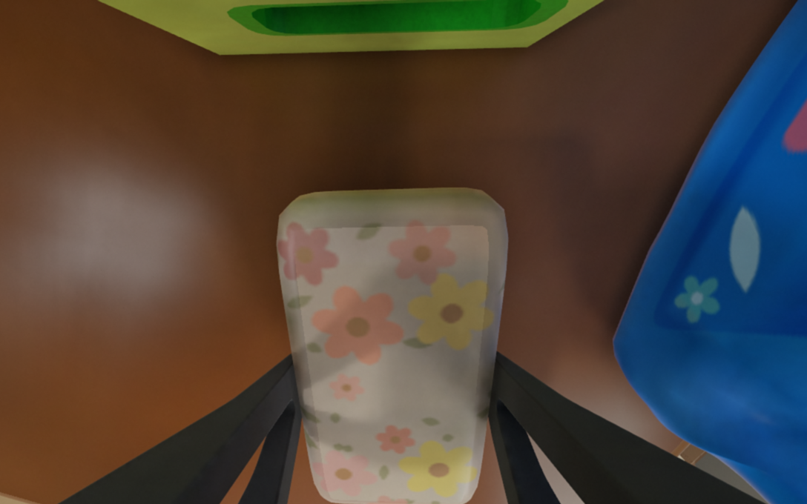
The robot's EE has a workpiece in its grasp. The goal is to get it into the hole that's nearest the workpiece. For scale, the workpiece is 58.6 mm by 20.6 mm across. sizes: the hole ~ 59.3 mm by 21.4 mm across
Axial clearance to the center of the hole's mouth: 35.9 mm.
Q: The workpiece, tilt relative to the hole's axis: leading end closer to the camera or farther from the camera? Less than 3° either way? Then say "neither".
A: neither
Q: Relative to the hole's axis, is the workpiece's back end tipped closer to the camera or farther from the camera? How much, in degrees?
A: Farther, 1°
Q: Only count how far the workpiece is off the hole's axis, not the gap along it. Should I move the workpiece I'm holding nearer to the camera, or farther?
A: I should move it farther.
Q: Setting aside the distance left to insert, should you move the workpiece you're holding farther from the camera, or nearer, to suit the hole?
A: Farther
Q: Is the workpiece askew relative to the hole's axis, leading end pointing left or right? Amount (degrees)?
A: Left, 2°
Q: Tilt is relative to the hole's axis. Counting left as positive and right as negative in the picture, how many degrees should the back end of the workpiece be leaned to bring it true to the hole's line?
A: 2°
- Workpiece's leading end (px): (388, 191)
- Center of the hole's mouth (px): (392, 19)
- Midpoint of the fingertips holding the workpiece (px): (392, 366)
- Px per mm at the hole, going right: 4.6
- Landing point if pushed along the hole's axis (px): (390, 12)
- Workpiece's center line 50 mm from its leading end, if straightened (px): (386, 360)
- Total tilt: 2°
